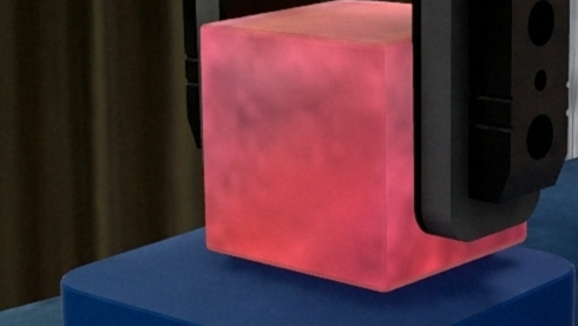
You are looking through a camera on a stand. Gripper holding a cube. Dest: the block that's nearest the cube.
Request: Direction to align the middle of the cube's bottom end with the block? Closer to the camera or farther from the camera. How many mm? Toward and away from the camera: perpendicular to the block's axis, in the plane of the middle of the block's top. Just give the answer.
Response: closer, 4.7 mm
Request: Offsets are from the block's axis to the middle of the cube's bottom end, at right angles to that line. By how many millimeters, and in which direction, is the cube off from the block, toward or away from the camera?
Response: 4.7 mm away from the camera
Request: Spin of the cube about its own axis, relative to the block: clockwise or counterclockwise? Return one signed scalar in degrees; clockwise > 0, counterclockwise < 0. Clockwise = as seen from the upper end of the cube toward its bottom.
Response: 2
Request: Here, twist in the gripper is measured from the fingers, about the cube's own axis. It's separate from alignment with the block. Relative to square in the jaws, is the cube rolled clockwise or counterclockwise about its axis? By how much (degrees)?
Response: 0 degrees
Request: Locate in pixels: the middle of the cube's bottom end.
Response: [365, 246]
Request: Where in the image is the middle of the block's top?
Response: [316, 270]
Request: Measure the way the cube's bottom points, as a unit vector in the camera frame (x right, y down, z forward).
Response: [0.04, 0.98, 0.17]
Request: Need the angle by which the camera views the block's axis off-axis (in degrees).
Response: 73 degrees
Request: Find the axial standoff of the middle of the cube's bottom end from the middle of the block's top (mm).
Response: 2.5 mm
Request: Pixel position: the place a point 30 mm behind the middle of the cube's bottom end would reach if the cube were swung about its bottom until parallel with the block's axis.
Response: [364, 54]
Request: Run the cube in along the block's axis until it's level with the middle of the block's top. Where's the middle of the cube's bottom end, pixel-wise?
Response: [365, 261]
